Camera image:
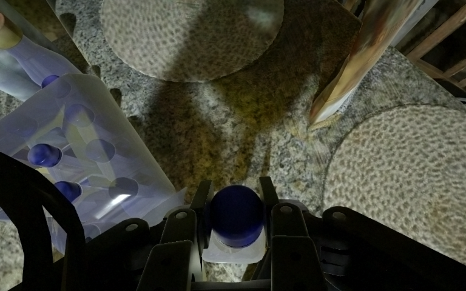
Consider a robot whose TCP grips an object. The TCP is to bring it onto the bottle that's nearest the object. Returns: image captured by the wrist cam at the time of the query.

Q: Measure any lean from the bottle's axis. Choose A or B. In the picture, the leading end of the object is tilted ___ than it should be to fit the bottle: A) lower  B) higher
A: A
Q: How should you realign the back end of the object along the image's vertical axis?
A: Tilt it down
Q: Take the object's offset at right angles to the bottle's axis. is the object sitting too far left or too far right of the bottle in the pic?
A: too far right
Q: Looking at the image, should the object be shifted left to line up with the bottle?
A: Yes
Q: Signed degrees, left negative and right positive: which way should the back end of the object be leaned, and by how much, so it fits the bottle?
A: +4°
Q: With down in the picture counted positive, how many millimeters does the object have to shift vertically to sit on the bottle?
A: 7.3 mm
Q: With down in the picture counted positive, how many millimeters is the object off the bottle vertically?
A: -7.3 mm
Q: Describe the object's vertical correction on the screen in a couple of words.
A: Move it down
